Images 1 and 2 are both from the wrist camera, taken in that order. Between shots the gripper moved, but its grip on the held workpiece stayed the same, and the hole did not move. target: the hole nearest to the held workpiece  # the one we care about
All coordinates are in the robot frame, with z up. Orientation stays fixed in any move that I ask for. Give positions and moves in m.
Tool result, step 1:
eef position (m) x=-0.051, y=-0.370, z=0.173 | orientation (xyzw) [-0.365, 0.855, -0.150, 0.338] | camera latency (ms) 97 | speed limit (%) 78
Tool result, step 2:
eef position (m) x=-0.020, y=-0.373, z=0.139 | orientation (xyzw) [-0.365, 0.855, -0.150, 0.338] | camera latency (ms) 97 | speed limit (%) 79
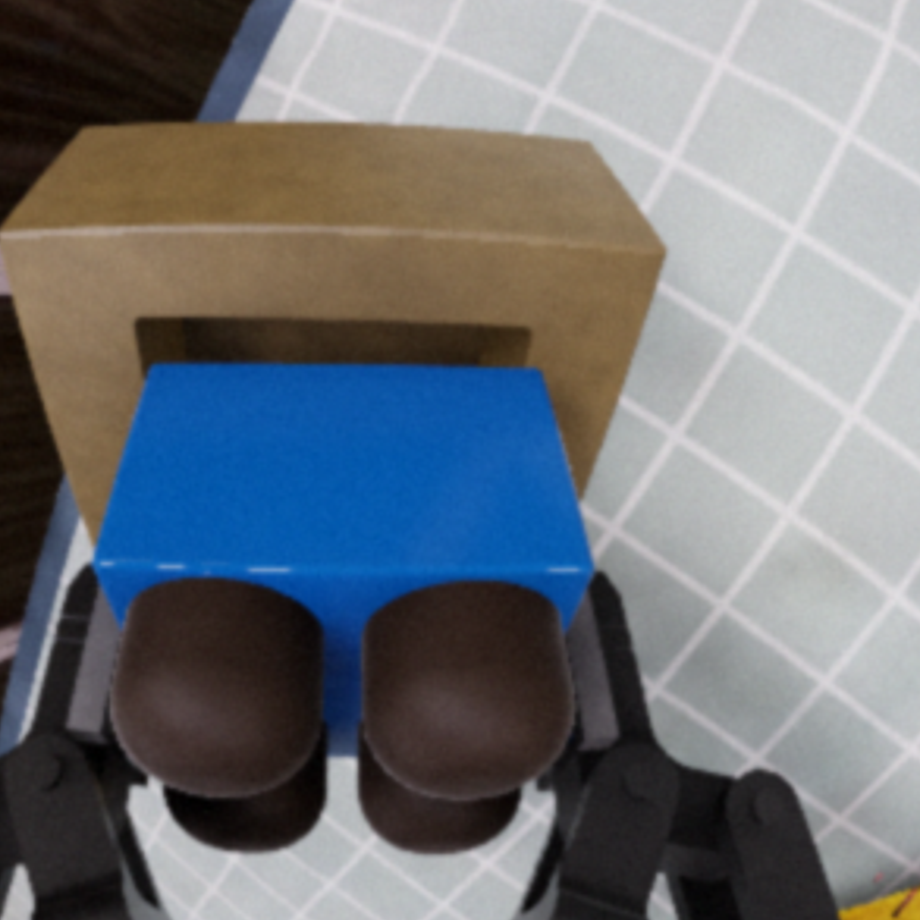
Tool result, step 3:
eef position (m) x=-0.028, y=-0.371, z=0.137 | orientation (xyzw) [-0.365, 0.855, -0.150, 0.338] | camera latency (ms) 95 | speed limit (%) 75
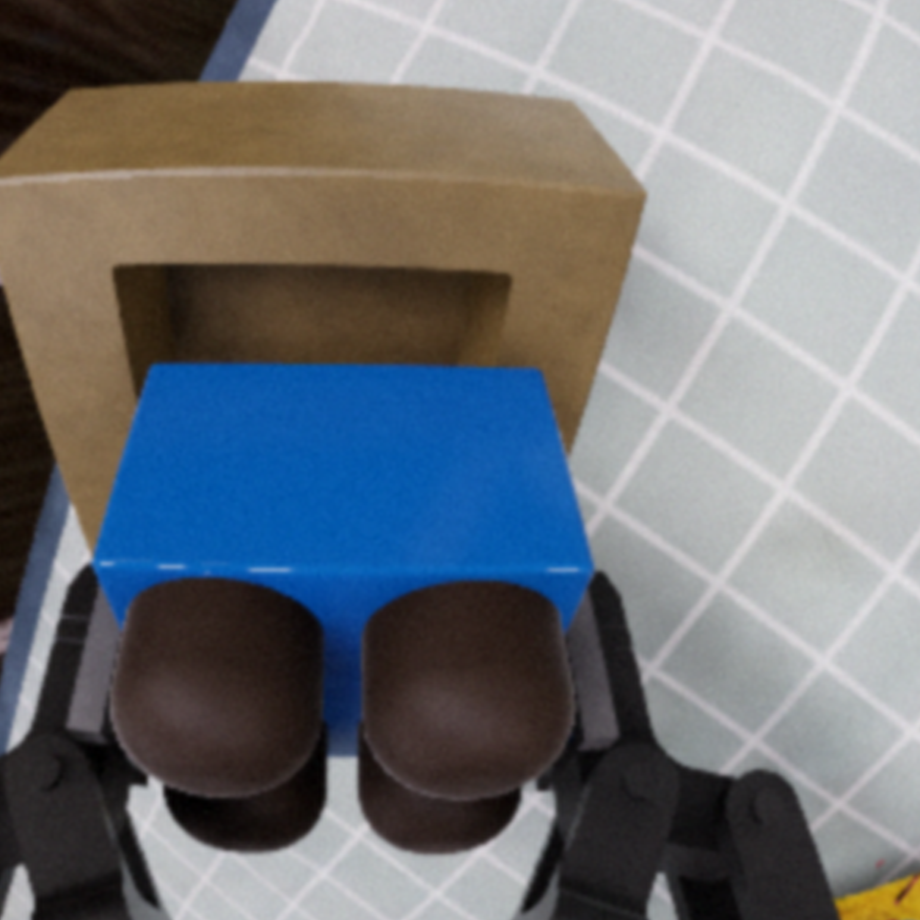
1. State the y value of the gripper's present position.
-0.371 m
